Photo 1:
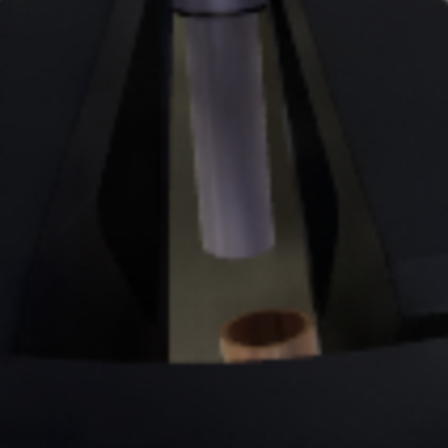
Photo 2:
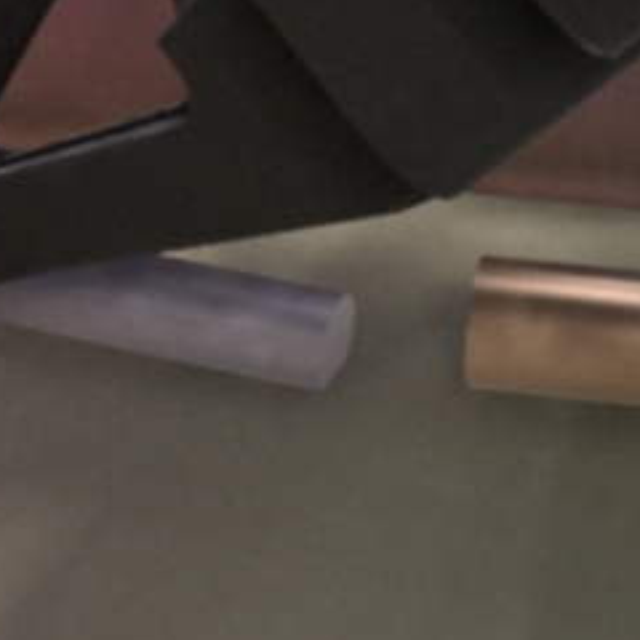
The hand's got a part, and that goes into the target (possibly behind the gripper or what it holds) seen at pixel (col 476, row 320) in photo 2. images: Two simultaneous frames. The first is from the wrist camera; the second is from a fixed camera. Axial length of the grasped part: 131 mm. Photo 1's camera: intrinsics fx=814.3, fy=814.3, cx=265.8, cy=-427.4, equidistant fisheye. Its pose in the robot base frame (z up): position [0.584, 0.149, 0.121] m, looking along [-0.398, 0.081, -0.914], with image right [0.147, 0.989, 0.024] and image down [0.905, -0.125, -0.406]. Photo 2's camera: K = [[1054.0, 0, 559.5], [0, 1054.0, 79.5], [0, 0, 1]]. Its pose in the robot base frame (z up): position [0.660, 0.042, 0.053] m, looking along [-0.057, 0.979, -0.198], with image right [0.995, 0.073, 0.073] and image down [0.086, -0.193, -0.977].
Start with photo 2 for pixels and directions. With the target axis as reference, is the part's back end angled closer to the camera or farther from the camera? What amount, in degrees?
Farther, 2°
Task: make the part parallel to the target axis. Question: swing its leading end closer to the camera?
No
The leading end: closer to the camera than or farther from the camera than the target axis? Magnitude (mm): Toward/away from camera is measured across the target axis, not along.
0 mm
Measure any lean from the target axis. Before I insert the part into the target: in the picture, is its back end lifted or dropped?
Lifted
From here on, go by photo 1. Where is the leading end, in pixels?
(238, 243)
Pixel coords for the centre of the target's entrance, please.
(266, 327)
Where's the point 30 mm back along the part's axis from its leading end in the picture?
(222, 57)
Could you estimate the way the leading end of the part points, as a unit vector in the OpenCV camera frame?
[0.07, 0.94, -0.34]
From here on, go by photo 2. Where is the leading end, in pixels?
(337, 342)
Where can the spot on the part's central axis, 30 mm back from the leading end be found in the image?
(64, 286)
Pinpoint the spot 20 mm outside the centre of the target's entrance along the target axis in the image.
(284, 299)
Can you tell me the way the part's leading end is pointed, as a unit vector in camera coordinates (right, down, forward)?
[0.98, 0.17, -0.12]
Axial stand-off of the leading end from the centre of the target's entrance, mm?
14 mm
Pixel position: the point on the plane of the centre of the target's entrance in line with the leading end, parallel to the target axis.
(471, 356)
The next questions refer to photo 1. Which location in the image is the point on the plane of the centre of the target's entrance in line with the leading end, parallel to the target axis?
(252, 320)
